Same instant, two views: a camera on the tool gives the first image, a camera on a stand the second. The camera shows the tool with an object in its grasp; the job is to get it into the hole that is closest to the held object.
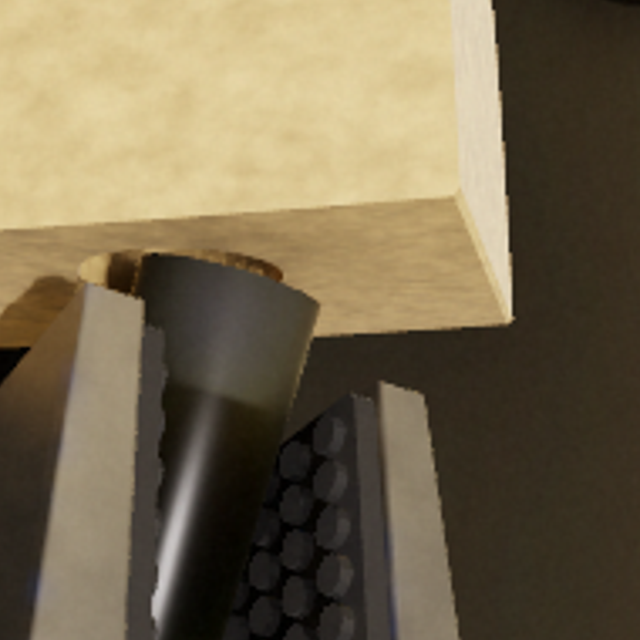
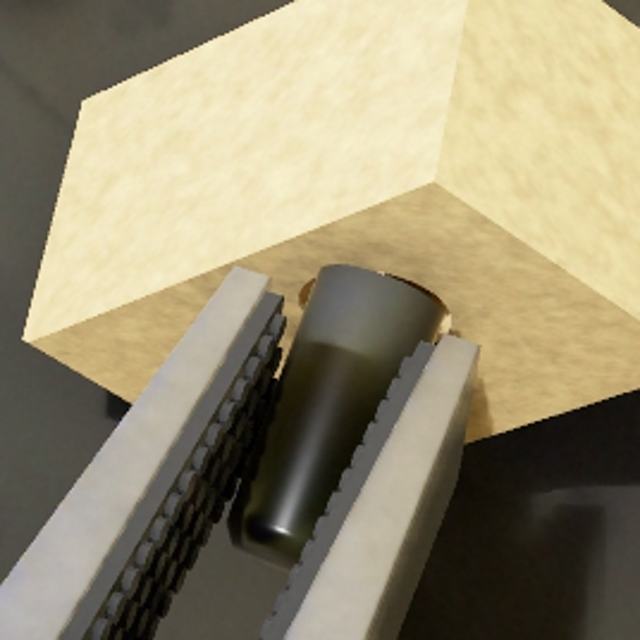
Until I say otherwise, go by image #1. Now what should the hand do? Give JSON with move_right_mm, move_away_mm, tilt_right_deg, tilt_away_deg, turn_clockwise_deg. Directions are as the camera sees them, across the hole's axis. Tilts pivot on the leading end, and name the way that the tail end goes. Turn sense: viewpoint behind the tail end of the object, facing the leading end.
{"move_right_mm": -4.3, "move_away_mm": 6.2, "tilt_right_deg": 14, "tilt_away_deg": -4, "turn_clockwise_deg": 0}
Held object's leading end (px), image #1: [230, 283]
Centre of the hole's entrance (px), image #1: [180, 275]
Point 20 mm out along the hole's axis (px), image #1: [175, 503]
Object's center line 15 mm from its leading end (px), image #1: [181, 458]
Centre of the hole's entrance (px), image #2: [374, 310]
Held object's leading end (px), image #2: [380, 295]
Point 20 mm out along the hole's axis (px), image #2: [346, 461]
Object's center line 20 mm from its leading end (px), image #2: [319, 452]
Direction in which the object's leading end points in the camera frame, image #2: [0.35, -0.87, 0.33]
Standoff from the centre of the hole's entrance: 2.1 mm
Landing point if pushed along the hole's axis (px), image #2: [383, 279]
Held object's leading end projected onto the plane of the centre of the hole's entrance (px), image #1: [231, 258]
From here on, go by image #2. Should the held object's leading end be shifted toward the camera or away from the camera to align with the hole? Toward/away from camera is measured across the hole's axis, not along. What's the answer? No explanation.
Away
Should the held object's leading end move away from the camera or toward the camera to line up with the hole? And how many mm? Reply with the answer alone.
7.5 mm away
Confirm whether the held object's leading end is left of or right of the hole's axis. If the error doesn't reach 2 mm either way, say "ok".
ok
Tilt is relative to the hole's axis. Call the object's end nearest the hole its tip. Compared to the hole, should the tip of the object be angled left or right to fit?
Left.
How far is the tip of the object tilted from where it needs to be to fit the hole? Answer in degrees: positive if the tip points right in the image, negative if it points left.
+10°
